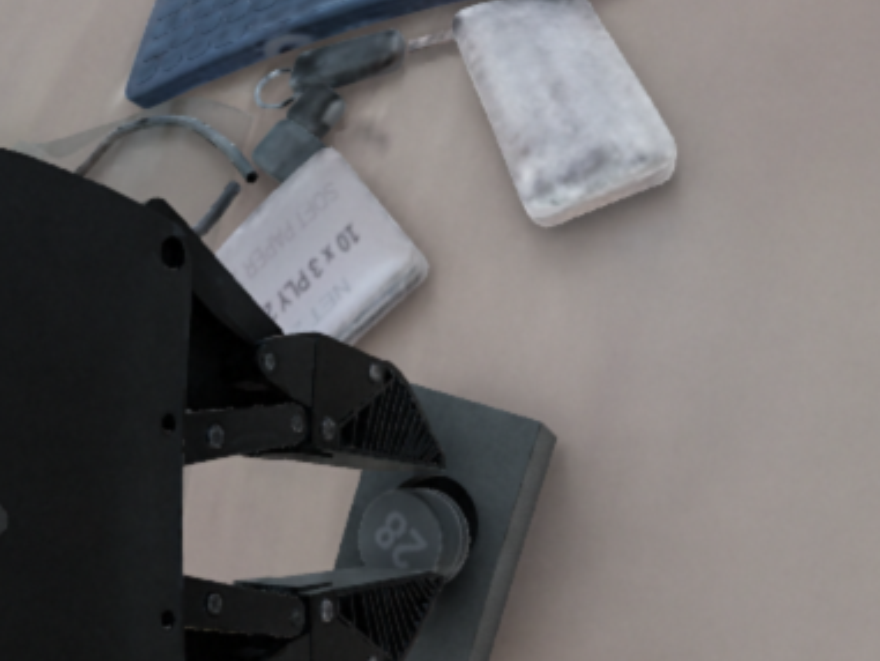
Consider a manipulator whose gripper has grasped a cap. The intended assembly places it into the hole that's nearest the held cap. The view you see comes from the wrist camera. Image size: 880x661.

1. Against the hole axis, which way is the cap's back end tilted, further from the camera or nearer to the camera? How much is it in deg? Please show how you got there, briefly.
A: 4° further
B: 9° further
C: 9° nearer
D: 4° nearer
Leading end at (425, 538)
10 mm back along its center line: (410, 539)
If it were straight, that would be at (414, 538)
The difference has a component of 4.8 px further from the camera
At about 3.1 px/mm, that's 4.8 / 3.1 = 1.5 mm
Its back end leans asin(1.5 / 10) = 9° that way, so its leading end points nearer to the camera
So: B
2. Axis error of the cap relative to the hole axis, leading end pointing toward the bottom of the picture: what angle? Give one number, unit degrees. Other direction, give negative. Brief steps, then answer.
Leading end at (425, 538)
10 mm back along its center line: (410, 539)
If it were straight, that would be at (414, 538)
The difference has a component of 1.0 px toward the bottom of the picture
At about 3.37 px/mm, that's 1.0 / 3.37 = 0.3 mm
Its back end leans asin(0.3 / 10) = 2° that way, so its leading end points toward the top of the picture
So: -2
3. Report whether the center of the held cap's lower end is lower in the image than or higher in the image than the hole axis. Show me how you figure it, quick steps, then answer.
Leading end at (425, 538), hole at (429, 524)
Gap along the axis ≈ 3.9 mm
Pushed straight in, it lands at (429, 538)
Its miss has a component of 13.7 px toward the bottom of the picture
Scale that way ≈ 3.16 px/mm
Offset = 13.7 / 3.16 = 4.3 mm
So: Lower
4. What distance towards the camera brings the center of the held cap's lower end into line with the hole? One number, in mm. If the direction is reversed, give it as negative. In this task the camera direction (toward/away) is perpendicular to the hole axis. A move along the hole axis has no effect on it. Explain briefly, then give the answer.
Leading end at (425, 538), hole at (429, 524)
Gap along the axis ≈ 3.9 mm
Pushed straight in, it lands at (429, 538)
Its miss has a component of 0.7 px nearer to the camera
Scale that way ≈ 2.94 px/mm
Offset = 0.7 / 2.94 = 0.2 mm
So: -0.2
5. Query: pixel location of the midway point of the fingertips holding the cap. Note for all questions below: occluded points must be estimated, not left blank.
(409, 538)
